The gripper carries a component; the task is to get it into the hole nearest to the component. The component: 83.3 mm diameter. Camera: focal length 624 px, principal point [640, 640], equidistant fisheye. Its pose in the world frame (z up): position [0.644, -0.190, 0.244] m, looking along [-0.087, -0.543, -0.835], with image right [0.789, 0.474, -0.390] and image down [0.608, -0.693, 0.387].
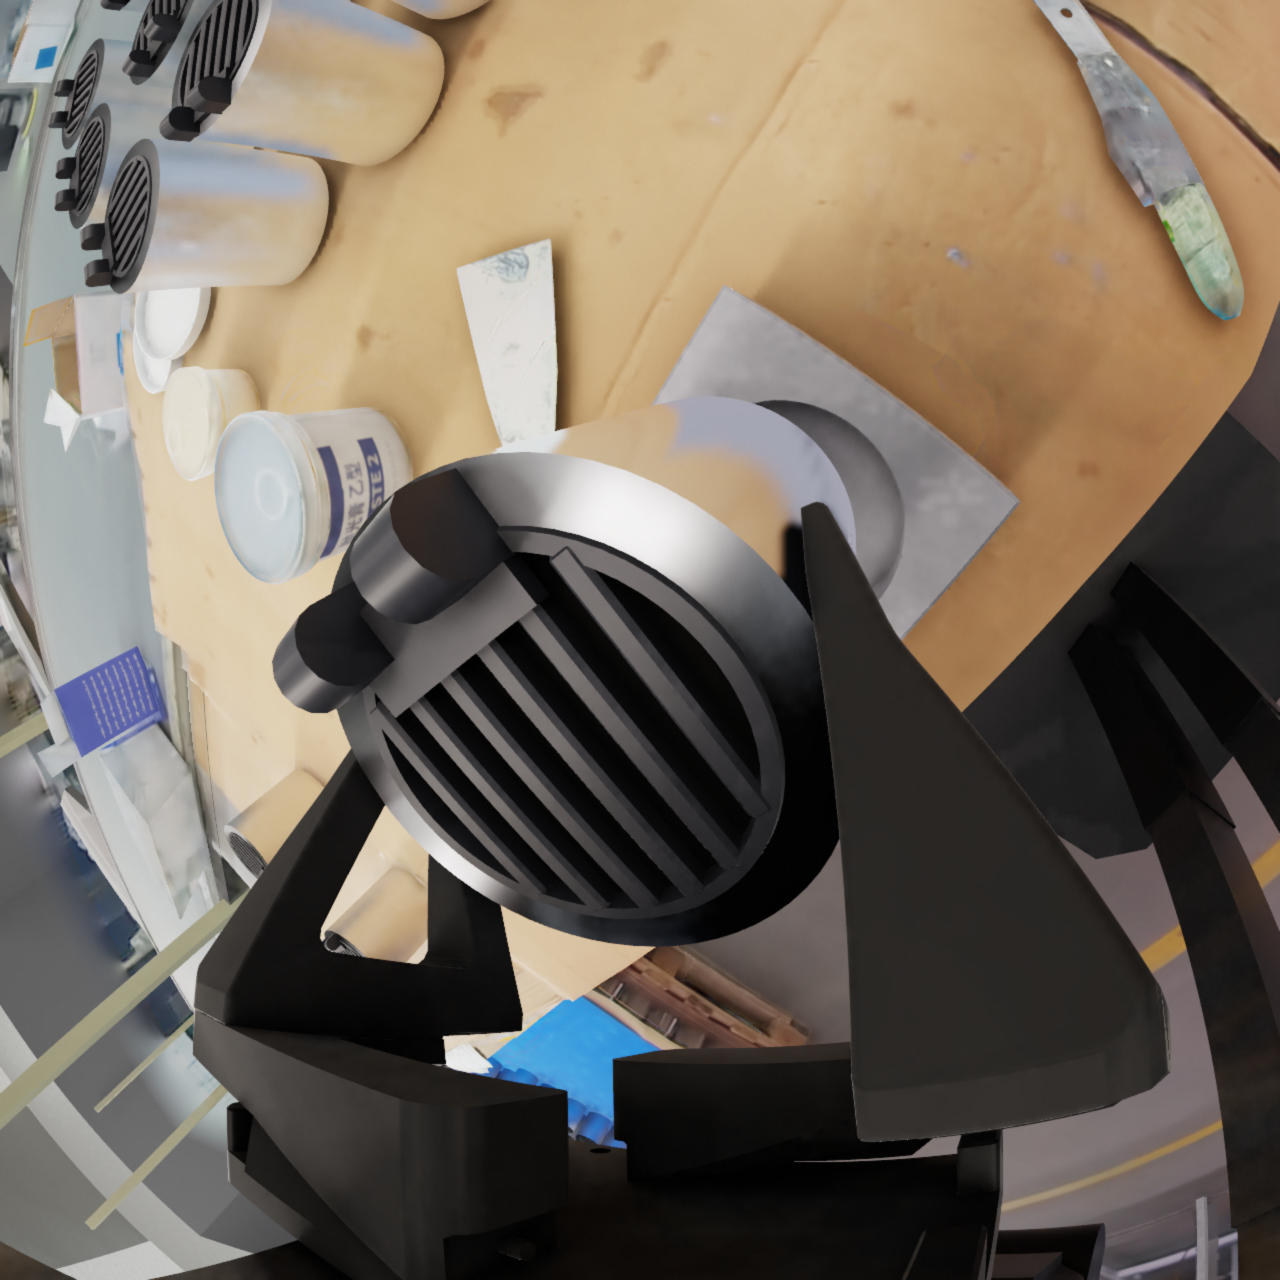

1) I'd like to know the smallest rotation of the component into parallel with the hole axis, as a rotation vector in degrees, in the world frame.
[2, -5, 0]
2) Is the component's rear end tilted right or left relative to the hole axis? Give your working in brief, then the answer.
Leading end at [711, 540]
50 mm back along its center line: [663, 602]
If it were straight, that would be at [645, 596]
The difference has a component of 18.3 px right
At about 4.29 px/mm, that's 18.3 / 4.29 = 4.3 mm
Its rear end leans asin(4.3 / 50) = 5° that way, so its leading end points left
Answer: right
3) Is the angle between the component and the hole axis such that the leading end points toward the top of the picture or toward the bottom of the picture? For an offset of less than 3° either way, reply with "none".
none
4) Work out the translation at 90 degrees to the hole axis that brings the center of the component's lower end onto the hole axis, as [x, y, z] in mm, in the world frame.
[12.7, 5.5, 0.0]
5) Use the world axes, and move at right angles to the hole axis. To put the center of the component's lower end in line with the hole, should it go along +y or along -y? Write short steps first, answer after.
Move right ≈ 13.8 mm, along [0.86, 0.51, 0.00]
Move toward the bottom of the picture ≈ 1.8 mm, along [0.51, -0.86, 0.00]
y: 13.8 × 0.51 + 1.8 × -0.86 = 5.5 mm
Answer: +y
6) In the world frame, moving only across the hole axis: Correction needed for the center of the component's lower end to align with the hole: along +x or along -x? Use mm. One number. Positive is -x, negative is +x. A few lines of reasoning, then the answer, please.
Move right ≈ 13.8 mm, along [0.86, 0.51, 0.00]
Move toward the bottom of the picture ≈ 1.8 mm, along [0.51, -0.86, 0.00]
x: 13.8 × 0.86 + 1.8 × 0.51 = 12.8 mm
Answer: -12.8
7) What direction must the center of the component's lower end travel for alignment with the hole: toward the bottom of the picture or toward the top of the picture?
down
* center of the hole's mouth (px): [779, 525]
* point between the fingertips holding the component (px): [595, 614]
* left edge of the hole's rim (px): [663, 512]
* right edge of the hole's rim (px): [903, 542]
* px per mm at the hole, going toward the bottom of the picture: 2.9
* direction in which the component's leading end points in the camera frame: [0.31, -0.42, 0.85]
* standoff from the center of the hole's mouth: 35.1 mm
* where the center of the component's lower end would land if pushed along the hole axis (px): [740, 515]
